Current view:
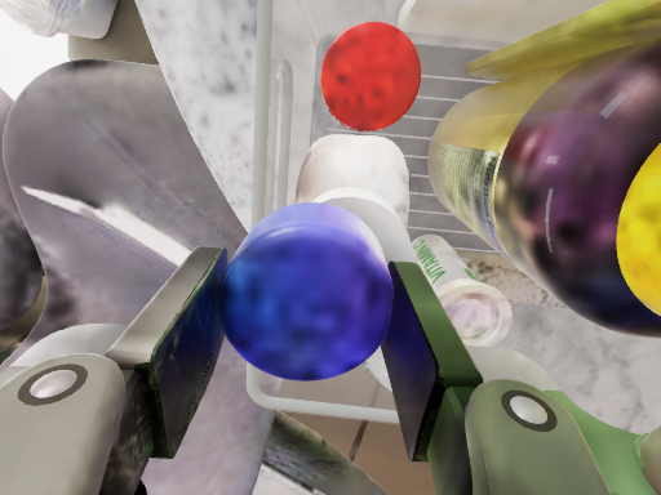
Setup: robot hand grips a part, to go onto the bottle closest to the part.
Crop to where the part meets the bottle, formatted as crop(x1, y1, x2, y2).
crop(60, 50, 450, 440)
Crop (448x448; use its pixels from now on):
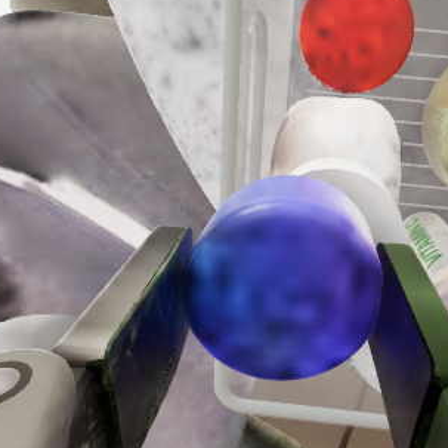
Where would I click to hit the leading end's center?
(287, 260)
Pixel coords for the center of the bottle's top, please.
(329, 246)
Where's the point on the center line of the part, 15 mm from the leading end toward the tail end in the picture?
(284, 298)
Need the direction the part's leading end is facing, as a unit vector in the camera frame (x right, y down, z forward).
[-0.01, -0.41, 0.91]
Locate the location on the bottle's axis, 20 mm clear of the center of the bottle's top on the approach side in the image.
(329, 285)
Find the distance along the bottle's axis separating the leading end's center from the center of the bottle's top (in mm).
5 mm
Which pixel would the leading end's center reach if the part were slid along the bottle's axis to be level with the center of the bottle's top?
(289, 251)
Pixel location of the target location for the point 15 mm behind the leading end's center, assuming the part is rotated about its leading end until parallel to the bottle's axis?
(279, 291)
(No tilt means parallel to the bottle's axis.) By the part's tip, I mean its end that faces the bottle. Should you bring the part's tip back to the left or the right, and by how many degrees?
The right, 4°
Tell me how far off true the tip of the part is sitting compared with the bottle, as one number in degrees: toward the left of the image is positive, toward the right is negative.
4°
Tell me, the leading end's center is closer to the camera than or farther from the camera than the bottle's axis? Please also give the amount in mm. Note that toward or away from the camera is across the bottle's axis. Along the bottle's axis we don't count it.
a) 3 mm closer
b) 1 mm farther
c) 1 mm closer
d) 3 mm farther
d
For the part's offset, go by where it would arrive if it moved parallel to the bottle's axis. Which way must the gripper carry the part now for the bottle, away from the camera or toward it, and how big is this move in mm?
Toward the camera, 3 mm.
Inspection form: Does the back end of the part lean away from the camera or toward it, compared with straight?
The back end leans 5° away from the camera.
